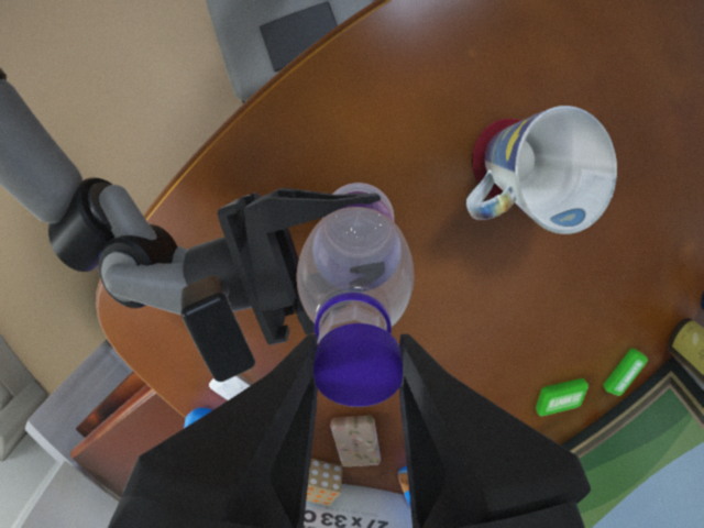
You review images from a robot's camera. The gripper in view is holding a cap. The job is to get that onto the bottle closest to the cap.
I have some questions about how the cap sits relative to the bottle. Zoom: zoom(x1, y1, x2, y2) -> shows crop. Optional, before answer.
zoom(270, 270, 430, 430)
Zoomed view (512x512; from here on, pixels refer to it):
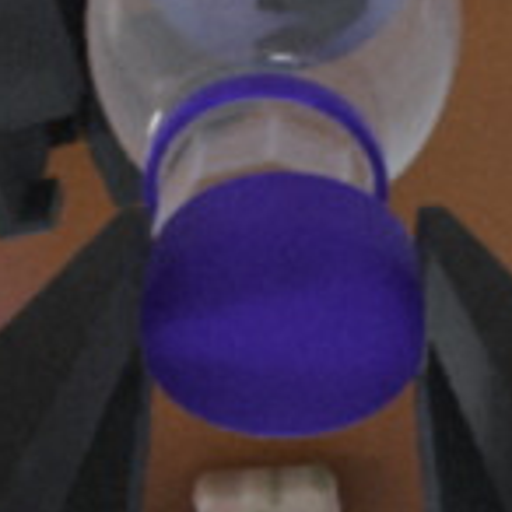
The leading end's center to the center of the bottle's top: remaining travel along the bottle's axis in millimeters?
2.6 mm
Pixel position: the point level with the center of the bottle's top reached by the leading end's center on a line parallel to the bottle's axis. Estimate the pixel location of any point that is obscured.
(283, 264)
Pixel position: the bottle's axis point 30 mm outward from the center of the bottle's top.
(253, 438)
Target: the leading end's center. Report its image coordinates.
(283, 278)
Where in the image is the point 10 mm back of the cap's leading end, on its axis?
(283, 342)
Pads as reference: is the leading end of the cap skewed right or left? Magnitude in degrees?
0 degrees
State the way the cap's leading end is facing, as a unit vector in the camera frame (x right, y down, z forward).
[0.01, -0.43, 0.90]
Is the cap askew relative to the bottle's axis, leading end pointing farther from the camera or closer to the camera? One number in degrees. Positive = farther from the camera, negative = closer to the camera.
-4
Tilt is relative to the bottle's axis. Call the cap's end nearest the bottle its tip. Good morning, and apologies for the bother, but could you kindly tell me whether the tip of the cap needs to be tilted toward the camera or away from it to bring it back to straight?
Away
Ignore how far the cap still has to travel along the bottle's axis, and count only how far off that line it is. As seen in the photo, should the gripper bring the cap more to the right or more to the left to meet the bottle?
It should bring it more to the left.
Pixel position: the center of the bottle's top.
(263, 244)
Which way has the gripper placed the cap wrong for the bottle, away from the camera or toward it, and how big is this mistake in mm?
Away from the camera, 2.7 mm.
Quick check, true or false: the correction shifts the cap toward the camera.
True
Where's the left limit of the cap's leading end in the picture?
(148, 273)
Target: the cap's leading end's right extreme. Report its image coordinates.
(417, 280)
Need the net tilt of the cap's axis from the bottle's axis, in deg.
4
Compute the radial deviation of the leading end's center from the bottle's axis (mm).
3.5
